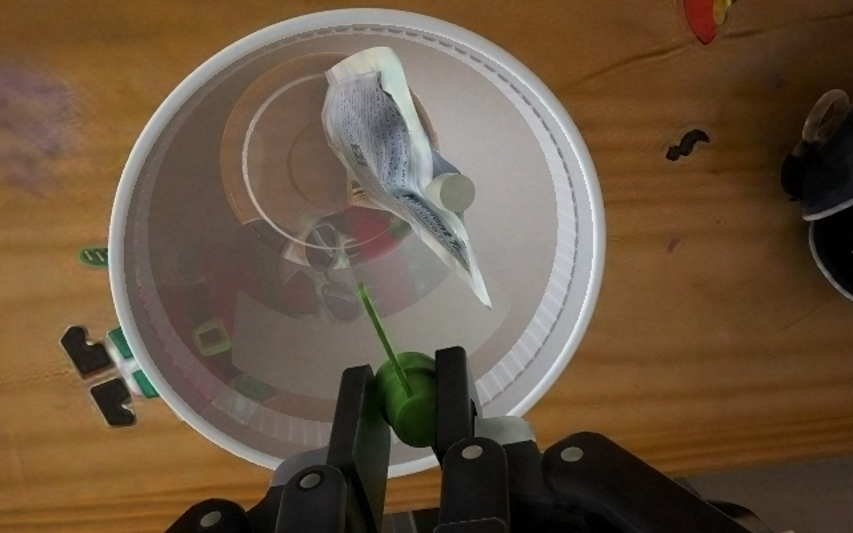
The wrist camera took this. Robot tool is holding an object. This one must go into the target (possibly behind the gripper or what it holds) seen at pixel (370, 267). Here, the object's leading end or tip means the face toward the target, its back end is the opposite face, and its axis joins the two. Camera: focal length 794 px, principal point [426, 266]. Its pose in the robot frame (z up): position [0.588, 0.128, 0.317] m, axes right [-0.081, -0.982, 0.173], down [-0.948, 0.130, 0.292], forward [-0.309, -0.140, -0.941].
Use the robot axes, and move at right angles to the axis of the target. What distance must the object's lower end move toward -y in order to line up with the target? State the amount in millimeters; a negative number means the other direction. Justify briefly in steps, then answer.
Move to the right ≈ 0.8 mm, along [0.22, -0.98, 0.00]
Move further from the camera ≈ -31.1 mm, along [-0.98, -0.22, 0.00]
y: 0.8 × -0.98 + -31.1 × -0.22 = 6.1 mm
Answer: -6.1

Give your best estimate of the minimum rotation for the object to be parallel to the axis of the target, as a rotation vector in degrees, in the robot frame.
[0, -1, 0]

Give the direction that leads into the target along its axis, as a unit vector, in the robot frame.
[0.00, 0.00, -1.00]

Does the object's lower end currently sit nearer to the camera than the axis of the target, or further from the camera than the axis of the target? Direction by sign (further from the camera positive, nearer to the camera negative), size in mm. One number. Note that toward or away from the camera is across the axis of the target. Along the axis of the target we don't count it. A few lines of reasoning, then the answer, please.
Leading end at [409, 385], target at [370, 267]
Gap along the axis ≈ 2.8 mm
Pushed straight in, it lands at [407, 380]
Its miss has a component of 118.9 px further from the camera
Scale that way ≈ 3.82 px/mm
Offset = 118.9 / 3.82 = 31.1 mm
Answer: 31.1

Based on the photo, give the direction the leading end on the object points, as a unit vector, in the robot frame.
[-0.02, -0.01, -1.00]

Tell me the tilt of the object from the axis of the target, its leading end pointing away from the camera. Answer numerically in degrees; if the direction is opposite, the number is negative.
1

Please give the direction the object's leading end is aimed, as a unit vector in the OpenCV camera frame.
[-0.16, -0.27, 0.95]

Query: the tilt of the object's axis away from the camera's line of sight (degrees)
26°
